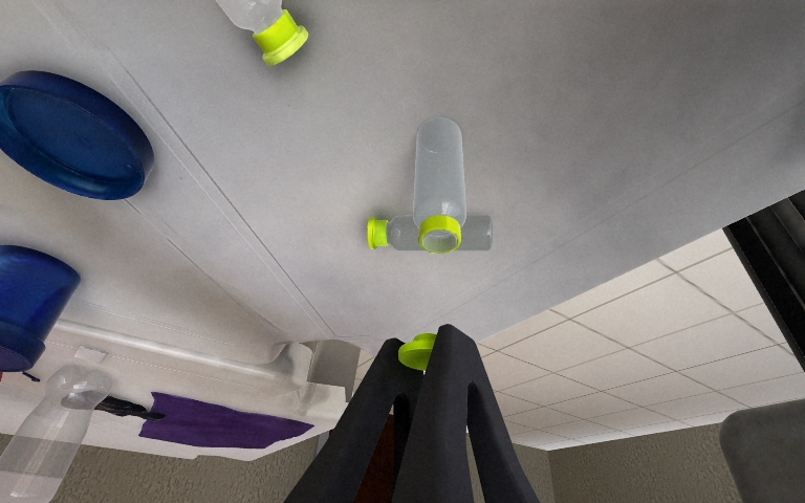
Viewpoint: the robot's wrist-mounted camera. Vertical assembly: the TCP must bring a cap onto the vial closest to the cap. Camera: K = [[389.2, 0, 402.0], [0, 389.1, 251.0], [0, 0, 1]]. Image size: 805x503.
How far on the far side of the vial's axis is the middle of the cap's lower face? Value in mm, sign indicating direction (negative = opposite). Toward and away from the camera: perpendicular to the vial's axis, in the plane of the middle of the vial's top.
4.8
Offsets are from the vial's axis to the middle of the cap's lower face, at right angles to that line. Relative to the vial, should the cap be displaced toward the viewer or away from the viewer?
Toward the viewer
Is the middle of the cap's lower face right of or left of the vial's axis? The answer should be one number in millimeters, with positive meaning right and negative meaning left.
-2.8
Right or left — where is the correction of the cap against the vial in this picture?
Right
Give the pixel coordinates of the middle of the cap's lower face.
(429, 339)
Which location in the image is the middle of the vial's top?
(439, 241)
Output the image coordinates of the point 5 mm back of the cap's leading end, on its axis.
(429, 355)
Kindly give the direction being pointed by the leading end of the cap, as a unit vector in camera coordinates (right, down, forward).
[0.08, -0.81, 0.59]
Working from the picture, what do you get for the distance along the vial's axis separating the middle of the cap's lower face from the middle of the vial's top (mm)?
33.2
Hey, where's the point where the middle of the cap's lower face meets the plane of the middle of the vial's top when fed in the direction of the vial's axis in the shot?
(431, 250)
